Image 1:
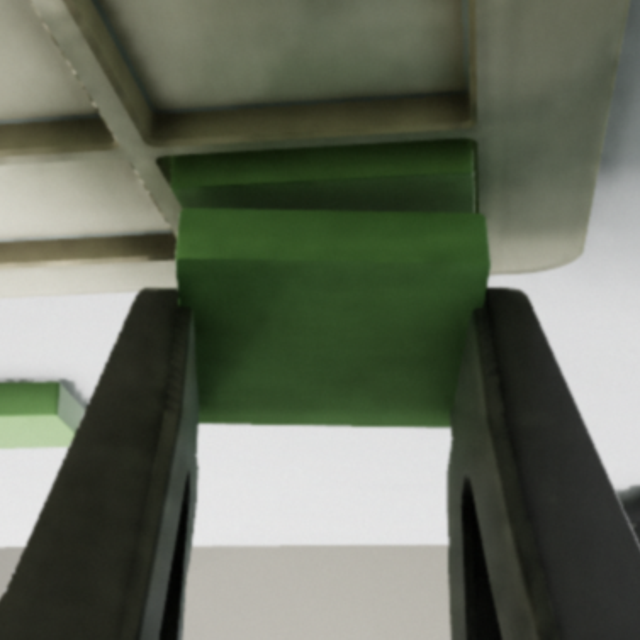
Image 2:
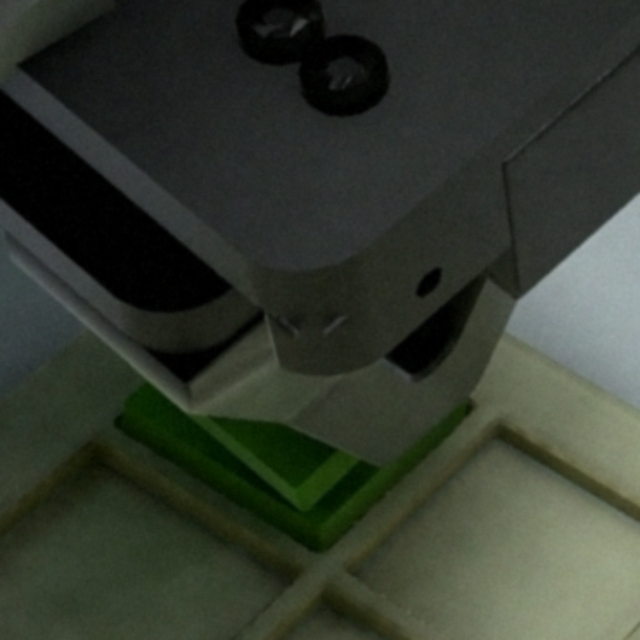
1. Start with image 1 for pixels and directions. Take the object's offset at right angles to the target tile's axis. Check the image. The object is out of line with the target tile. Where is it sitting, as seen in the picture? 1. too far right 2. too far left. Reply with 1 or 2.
2
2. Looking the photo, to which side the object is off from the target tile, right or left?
Left
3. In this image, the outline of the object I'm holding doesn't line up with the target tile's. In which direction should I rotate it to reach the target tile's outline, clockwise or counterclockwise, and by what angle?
Counterclockwise, 8°.
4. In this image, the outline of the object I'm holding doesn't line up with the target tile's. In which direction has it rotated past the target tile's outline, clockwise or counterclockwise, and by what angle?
Clockwise, 8°.
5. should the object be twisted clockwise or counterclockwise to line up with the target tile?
counterclockwise
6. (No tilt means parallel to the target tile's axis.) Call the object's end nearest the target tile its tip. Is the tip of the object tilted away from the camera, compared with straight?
Yes
